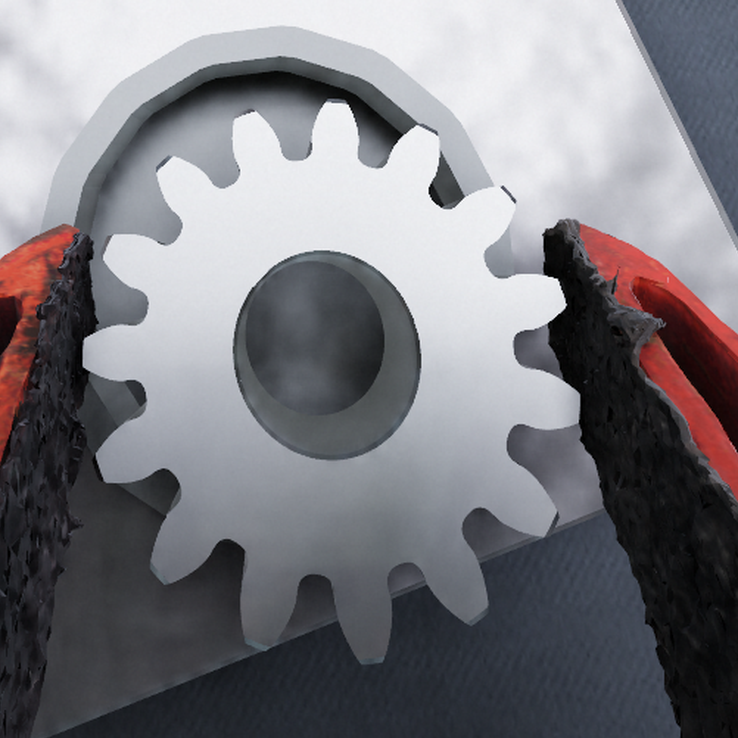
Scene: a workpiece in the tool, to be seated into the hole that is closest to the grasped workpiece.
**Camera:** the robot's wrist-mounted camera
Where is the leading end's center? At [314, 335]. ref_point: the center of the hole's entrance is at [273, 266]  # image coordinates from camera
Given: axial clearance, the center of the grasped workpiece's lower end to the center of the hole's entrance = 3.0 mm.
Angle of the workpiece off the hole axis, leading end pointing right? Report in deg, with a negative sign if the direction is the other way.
1.9

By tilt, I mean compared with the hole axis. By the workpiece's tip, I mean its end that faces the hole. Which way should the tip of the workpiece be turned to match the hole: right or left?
Left

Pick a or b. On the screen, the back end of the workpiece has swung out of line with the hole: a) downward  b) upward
b

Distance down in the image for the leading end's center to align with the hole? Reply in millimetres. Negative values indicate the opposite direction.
-7

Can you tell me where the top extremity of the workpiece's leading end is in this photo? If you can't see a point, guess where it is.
[307, 137]

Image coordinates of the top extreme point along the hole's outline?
[269, 55]

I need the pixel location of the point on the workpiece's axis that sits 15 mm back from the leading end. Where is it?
[320, 343]

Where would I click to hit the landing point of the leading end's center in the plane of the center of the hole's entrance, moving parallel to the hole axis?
[312, 331]

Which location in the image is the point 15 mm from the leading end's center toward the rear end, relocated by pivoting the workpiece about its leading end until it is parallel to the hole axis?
[326, 360]
